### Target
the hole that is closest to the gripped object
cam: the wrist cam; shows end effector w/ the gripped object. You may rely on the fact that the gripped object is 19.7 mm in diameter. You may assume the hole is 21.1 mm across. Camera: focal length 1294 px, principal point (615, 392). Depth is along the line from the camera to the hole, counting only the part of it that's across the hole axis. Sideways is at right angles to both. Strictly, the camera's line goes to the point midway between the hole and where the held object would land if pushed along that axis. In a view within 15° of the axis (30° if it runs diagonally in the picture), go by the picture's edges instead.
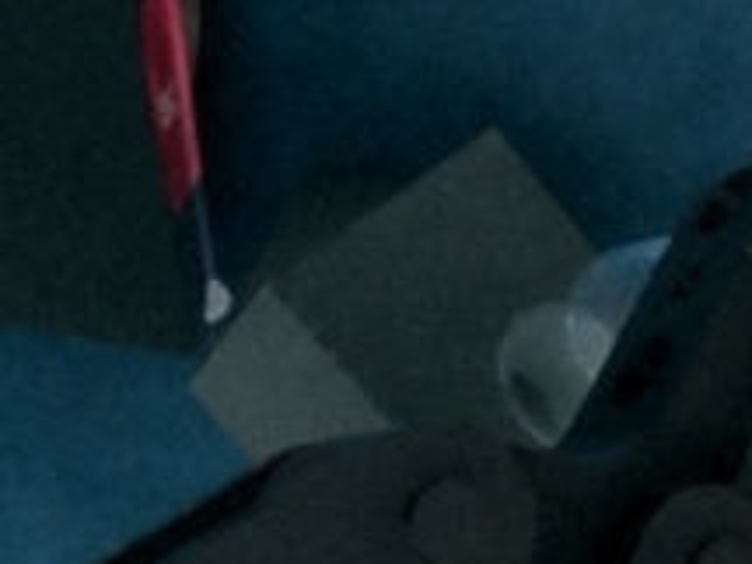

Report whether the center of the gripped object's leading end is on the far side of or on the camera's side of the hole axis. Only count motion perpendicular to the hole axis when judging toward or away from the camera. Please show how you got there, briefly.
Leading end at (633, 323), hole at (571, 377)
Gap along the axis ≈ 21.4 mm
Pushed straight in, it lands at (554, 379)
Its miss has a component of 15.4 px towards the camera
Scale that way ≈ 5.71 px/mm
Offset = 15.4 / 5.71 = 2.7 mm
Final answer: Camera's side
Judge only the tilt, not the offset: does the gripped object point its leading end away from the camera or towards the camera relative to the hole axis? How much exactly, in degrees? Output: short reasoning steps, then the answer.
Leading end at (633, 323)
10 mm back along its center line: (671, 319)
If it were straight, that would be at (675, 293)
The difference has a component of 14.5 px towards the camera
At about 6.16 px/mm, that's 14.5 / 6.16 = 2.4 mm
Its rear end leans asin(2.4 / 10) = 14° that way, so its leading end points away from the camera
Final answer: Away, 14°
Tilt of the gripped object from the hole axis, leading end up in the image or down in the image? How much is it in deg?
Up, 13°
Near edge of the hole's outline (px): (521, 413)
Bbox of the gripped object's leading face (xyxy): [563, 247, 698, 400]
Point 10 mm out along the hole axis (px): (607, 353)
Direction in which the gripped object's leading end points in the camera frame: [-0.46, 0.01, 0.89]
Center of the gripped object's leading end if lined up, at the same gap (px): (651, 322)
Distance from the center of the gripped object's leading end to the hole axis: 3.0 mm
